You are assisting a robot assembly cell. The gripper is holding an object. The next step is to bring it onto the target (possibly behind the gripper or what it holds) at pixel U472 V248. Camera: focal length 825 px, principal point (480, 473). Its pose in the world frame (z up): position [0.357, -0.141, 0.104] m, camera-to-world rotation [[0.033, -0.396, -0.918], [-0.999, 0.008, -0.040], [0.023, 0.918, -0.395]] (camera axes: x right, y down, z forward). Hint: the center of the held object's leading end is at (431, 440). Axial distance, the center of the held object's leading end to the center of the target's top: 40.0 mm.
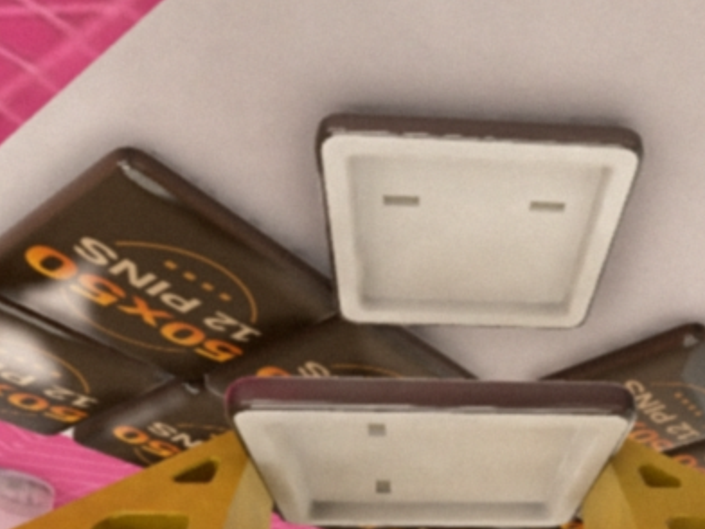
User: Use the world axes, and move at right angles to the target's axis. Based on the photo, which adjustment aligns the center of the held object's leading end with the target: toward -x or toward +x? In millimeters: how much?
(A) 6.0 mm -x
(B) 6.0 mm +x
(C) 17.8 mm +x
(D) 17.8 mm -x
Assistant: A
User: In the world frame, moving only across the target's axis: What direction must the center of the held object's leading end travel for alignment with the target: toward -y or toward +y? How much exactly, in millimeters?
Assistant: 7.0 mm -y
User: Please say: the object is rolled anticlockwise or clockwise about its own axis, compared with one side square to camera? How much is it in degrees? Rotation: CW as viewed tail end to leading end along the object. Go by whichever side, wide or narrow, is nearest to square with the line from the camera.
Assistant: 1° clockwise
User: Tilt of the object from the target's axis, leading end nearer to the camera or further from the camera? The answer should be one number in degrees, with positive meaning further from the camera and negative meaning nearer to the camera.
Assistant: -4
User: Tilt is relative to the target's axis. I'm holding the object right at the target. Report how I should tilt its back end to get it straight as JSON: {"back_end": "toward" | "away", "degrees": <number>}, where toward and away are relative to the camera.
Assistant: {"back_end": "toward", "degrees": 4}
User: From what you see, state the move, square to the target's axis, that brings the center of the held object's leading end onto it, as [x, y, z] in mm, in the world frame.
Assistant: [-6.0, -7.0, 0.0]
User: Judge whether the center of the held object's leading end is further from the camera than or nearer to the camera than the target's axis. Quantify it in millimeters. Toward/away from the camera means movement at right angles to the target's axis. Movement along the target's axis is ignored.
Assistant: 6.0 mm nearer
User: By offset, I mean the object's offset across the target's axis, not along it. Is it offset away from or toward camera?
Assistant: Toward
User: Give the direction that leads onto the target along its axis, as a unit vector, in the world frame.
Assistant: [0.00, 0.00, -1.00]
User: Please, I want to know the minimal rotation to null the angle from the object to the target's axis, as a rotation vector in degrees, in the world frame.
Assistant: [0, 4, 0]
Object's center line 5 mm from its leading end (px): (431, 472)
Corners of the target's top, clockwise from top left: (310, 128), (654, 145), (585, 332), (335, 325)
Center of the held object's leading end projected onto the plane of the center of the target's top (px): (431, 225)
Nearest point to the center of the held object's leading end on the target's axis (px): (477, 456)
